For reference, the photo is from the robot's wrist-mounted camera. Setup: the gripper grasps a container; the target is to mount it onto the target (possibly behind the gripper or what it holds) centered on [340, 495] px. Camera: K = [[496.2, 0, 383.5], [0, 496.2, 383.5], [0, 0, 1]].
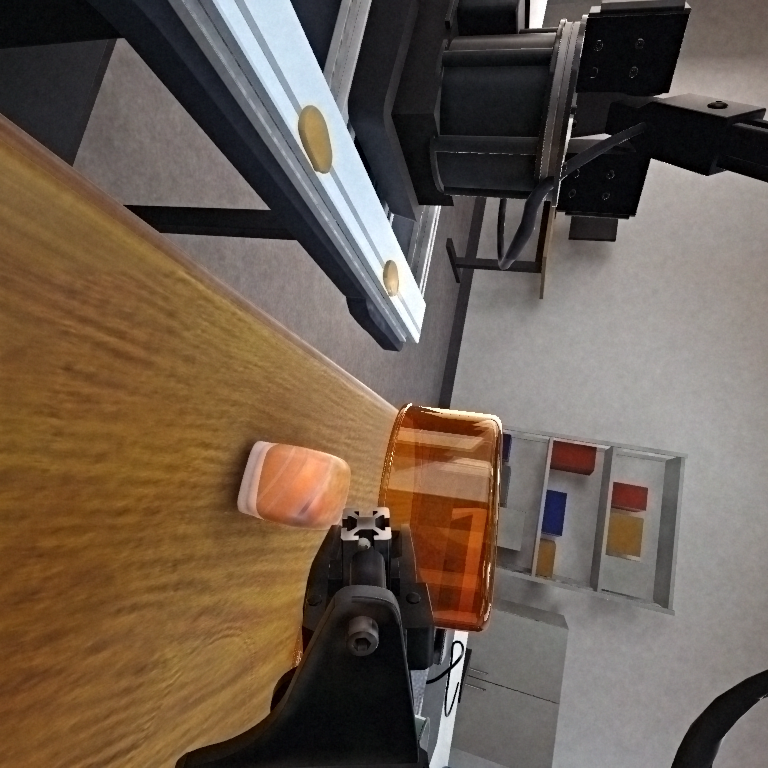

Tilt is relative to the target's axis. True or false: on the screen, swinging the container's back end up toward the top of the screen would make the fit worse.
True
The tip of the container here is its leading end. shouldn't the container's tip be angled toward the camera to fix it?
no
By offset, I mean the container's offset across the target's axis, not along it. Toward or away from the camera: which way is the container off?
Away from the camera
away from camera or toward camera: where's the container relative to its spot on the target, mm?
away from camera, 8.8 mm
